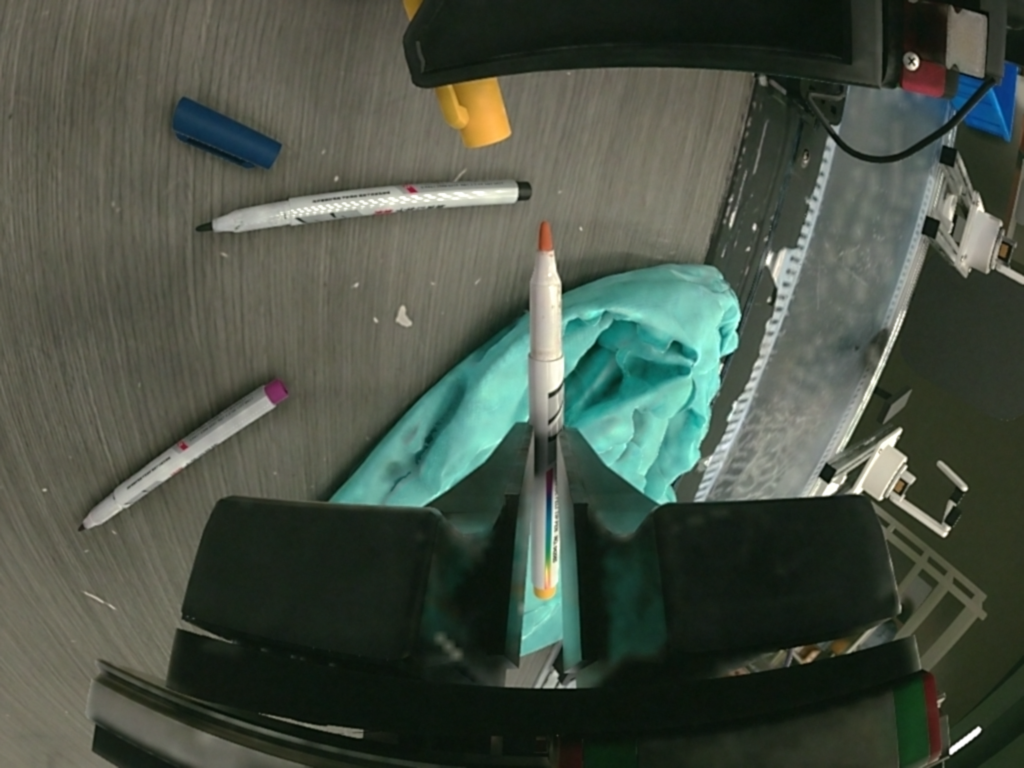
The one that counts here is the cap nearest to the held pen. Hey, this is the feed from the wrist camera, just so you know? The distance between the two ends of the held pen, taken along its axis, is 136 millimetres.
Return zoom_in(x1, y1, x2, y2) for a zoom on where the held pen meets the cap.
zoom_in(350, 30, 680, 360)
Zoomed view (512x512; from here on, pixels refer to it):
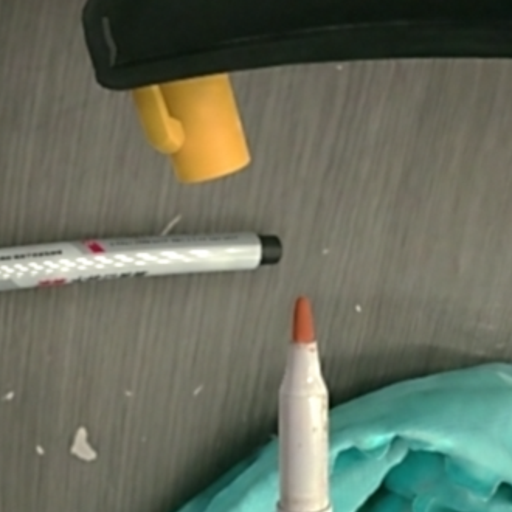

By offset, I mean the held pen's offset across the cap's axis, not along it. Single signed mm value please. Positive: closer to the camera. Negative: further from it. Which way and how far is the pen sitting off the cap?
-3

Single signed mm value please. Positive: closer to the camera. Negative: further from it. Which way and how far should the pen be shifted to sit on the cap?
3

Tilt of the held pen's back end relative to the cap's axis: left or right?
left

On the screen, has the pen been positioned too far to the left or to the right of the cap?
It has been positioned too far to the right.

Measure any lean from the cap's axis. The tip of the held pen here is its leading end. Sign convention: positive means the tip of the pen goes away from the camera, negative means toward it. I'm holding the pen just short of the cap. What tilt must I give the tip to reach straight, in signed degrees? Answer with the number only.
-15
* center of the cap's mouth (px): (214, 170)
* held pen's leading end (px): (301, 296)
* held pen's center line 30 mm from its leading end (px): (303, 469)
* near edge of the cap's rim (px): (214, 177)
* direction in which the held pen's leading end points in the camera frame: [-0.03, -0.89, -0.45]

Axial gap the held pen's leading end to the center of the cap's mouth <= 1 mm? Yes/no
no
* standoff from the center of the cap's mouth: 25 mm
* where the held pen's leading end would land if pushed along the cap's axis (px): (264, 152)
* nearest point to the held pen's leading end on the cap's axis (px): (256, 315)
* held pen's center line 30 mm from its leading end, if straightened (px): (337, 444)
